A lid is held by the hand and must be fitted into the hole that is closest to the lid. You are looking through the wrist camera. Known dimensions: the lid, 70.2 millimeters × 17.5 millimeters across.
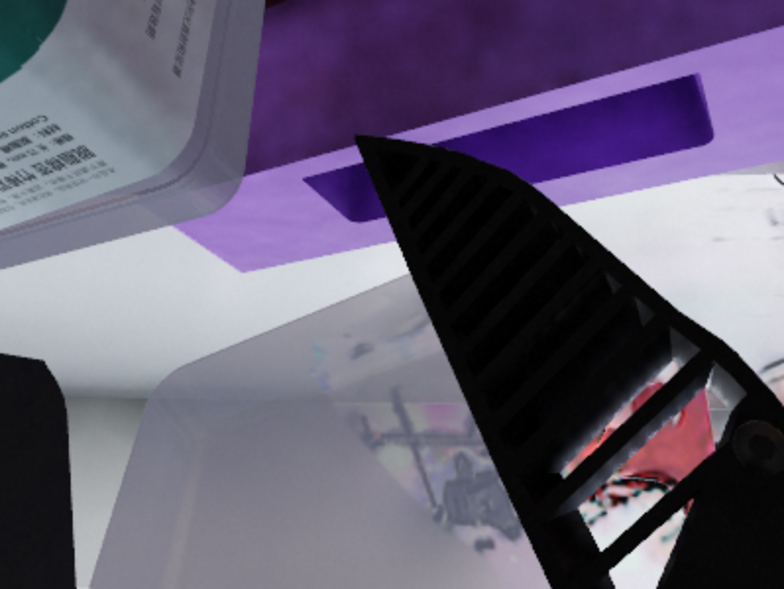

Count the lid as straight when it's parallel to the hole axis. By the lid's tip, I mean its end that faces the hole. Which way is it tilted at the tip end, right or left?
left
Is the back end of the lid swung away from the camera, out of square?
No
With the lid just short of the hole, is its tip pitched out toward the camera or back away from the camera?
Back away from the camera
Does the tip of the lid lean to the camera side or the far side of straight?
It leans to the far side, by 29°.
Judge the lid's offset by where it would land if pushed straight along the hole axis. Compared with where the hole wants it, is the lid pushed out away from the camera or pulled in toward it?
Pushed out
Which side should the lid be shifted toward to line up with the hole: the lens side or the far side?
the lens side
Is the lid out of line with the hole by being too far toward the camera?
No
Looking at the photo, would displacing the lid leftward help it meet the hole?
No
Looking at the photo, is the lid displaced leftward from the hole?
Yes
